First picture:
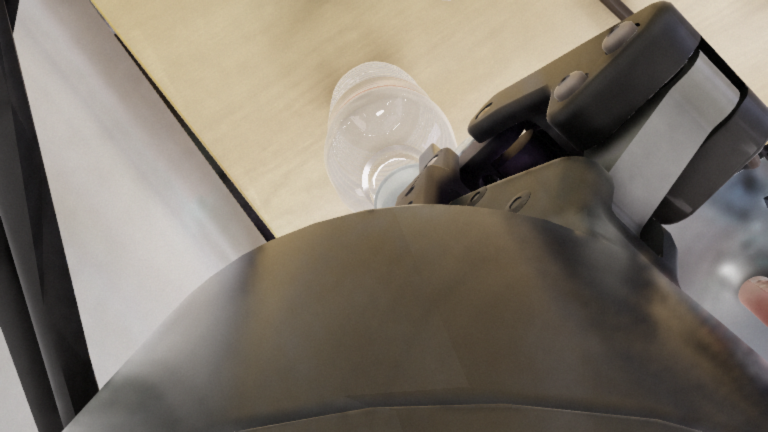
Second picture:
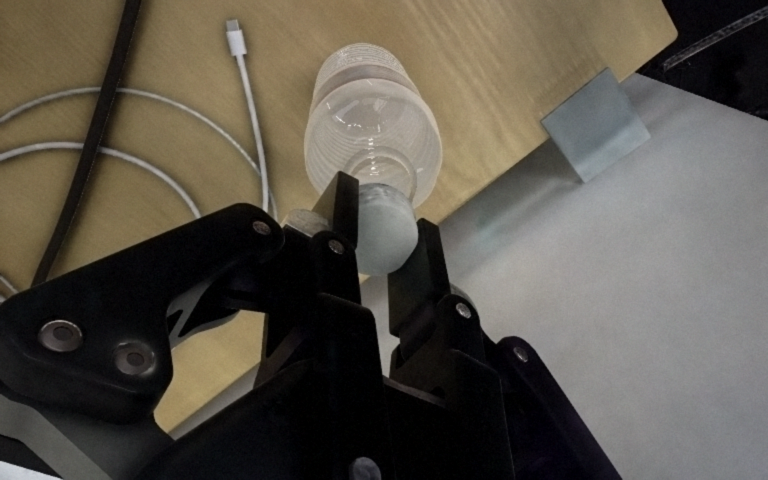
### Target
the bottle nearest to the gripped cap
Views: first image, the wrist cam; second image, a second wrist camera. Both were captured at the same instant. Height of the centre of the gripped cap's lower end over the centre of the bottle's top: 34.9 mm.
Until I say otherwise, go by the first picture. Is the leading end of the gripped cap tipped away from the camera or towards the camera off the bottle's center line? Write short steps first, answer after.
Leading end at [415, 202]
10 mm back along its center line: [419, 214]
If it were straight, that would be at [419, 212]
The difference has a component of 1.6 px away from the camera
At about 2.81 px/mm, that's 1.6 / 2.81 = 0.6 mm
Its back end leans asin(0.6 / 10) = 3° that way, so its leading end points towards the camera
=> towards

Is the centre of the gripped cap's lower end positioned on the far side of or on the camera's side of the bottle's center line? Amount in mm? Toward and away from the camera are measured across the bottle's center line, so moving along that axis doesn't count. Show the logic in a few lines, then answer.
The first picture: leading end at [415, 202], bottle at [399, 183]
The second picture: leading end at [372, 223], bottle at [379, 187]
Let g be the gap along the axis, d the offset away from the first picture's camera, and s the offset to the right in the first picture
s ≈ 3.3 mm
In the first picture it looks 7.9 mm out along the axis: 0.32 g + 0.95 d - 0.02 s = 7.9
In the second picture it looks 11.4 mm out along the axis: 0.38 g - 0.28 d - 0.88 s = 11.4
Solving: g = 35.1 mm, d = -3.4 mm
=> camera's side, 3.4 mm

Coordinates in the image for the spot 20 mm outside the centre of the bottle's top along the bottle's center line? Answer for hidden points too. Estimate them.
[404, 199]

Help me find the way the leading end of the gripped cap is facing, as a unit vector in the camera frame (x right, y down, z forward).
[-0.09, -0.42, 0.90]

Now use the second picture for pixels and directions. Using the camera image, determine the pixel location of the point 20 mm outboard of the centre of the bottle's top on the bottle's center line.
[383, 208]

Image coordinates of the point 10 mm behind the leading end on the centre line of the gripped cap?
[376, 237]

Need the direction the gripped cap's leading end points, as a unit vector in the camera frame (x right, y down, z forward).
[-0.13, -0.45, 0.89]

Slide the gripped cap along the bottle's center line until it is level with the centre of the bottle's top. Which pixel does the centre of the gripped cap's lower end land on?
[367, 184]

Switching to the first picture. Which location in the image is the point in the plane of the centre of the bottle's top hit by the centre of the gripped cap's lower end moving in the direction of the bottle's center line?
[404, 172]

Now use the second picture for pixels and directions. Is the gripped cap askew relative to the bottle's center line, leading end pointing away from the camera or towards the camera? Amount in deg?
away, 1 deg
